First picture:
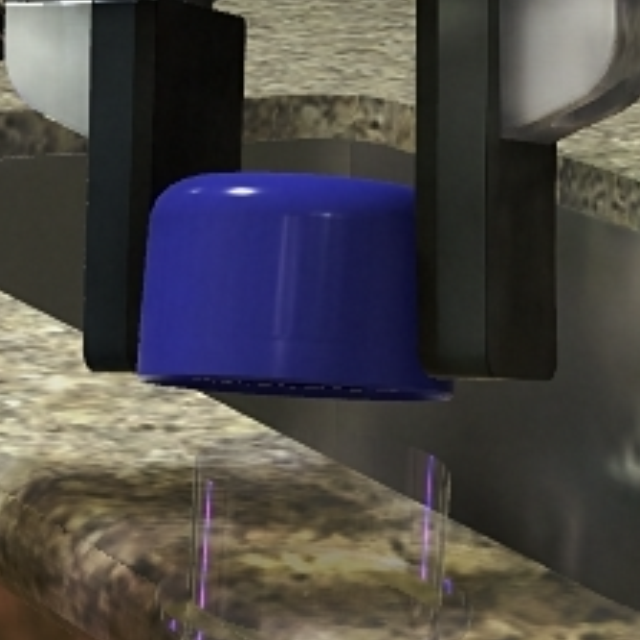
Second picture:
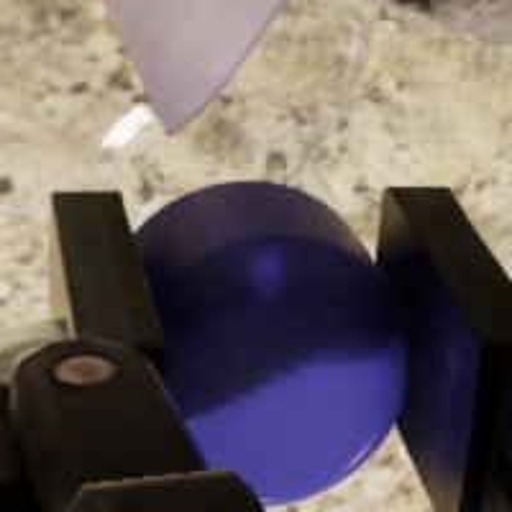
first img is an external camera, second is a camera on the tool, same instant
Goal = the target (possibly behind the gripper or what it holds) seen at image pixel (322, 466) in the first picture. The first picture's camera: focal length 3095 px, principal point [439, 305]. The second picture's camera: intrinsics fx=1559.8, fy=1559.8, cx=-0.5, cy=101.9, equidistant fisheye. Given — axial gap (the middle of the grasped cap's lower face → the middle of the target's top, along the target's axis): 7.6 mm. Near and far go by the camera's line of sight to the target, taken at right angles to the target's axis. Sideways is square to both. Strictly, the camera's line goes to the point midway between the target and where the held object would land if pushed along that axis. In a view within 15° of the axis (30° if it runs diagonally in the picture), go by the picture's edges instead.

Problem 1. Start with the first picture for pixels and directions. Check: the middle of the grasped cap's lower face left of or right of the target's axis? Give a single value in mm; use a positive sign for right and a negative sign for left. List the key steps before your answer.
Leading end at [295, 390], target at [322, 466]
Gap along the axis ≈ 7.6 mm
Pushed straight on, it lands at [291, 464]
Its miss has a component of 31.5 px left
Scale that way ≈ 10.11 px/mm
Offset = 31.5 / 10.11 = 3.1 mm
Final answer: -3.1
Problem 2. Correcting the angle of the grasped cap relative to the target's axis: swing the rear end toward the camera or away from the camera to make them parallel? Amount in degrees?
Toward, 18 deg
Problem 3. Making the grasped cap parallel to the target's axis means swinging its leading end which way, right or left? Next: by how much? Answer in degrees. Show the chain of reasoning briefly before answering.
Leading end at [295, 390]
20 mm back along its center line: [307, 187]
If it were straight, that would be at [306, 191]
The difference has a component of 0.1 px left
At about 10.23 px/mm, that's 0.1 / 10.23 = 0.0 mm
Its rear end leans asin(0.0 / 20) = 0° that way
Final answer: 0 deg
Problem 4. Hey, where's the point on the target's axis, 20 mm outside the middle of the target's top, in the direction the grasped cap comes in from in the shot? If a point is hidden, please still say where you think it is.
[334, 269]
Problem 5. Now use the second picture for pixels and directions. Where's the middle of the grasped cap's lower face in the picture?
[238, 312]
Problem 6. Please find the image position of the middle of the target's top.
[245, 260]
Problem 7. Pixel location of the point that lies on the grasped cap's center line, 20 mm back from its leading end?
[274, 391]
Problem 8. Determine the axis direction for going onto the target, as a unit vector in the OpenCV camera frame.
[-0.16, -0.53, 0.83]
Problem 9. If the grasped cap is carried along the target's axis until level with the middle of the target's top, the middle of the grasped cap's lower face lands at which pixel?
[219, 270]
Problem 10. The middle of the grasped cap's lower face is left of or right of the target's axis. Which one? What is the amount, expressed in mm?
Left, 3.1 mm
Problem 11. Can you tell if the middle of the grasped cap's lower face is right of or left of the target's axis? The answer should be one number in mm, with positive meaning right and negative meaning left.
-3.1
